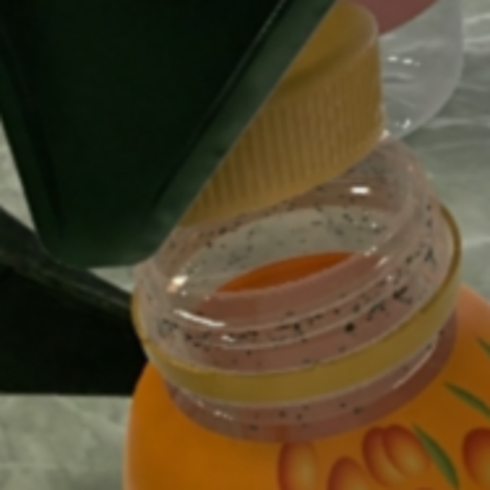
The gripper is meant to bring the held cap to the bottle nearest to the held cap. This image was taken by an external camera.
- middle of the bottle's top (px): (268,206)
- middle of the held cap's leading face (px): (210,158)
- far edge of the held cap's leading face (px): (198,110)
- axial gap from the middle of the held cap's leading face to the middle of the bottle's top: 5.5 mm
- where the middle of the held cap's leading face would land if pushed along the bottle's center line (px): (219,192)
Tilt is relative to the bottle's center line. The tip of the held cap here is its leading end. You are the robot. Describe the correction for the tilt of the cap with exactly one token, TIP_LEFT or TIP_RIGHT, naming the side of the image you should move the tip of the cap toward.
TIP_RIGHT
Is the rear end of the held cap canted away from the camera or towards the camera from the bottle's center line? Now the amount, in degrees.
11° away
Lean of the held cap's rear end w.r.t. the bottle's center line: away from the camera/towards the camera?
away
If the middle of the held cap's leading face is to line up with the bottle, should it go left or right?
right
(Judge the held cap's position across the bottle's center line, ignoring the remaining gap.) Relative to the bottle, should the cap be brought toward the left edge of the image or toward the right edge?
It should be brought toward the right edge.
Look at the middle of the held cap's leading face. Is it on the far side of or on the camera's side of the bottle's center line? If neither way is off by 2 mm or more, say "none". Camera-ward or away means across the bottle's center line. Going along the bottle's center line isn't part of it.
far side
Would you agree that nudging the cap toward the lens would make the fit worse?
No
